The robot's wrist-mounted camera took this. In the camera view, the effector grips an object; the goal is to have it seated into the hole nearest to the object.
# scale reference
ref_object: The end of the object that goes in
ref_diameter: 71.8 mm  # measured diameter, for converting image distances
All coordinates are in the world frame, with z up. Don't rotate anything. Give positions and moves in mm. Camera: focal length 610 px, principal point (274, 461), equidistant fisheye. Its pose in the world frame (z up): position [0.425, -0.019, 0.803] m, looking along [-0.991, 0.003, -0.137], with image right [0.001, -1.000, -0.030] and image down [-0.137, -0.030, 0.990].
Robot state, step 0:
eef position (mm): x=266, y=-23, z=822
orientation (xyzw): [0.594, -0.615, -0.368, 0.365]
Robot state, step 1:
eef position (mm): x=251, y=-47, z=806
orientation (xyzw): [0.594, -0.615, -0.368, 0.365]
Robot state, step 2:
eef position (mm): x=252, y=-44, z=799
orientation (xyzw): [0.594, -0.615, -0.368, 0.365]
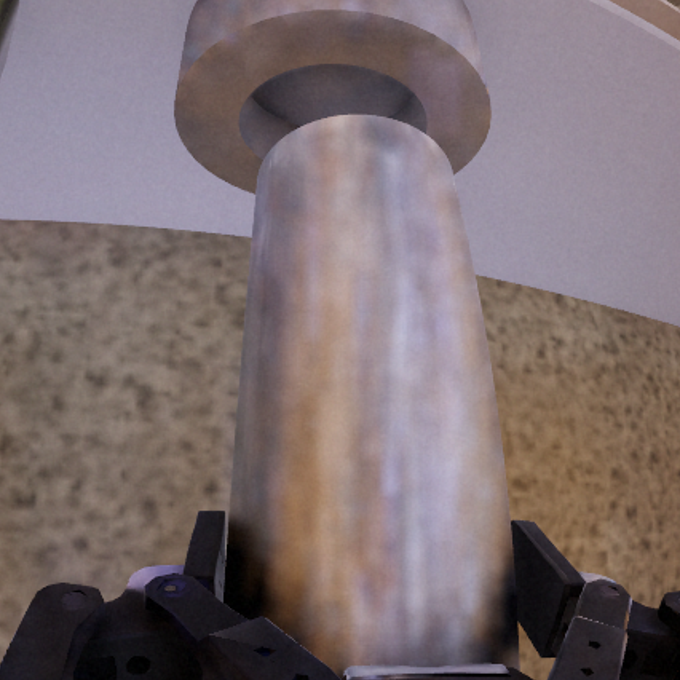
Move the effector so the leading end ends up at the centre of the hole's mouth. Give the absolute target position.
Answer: x=244, y=-37, z=765
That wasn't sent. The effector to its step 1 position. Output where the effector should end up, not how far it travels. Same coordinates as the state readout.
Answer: x=251, y=-47, z=806
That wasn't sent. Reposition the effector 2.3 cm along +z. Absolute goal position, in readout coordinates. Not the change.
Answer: x=252, y=-44, z=822
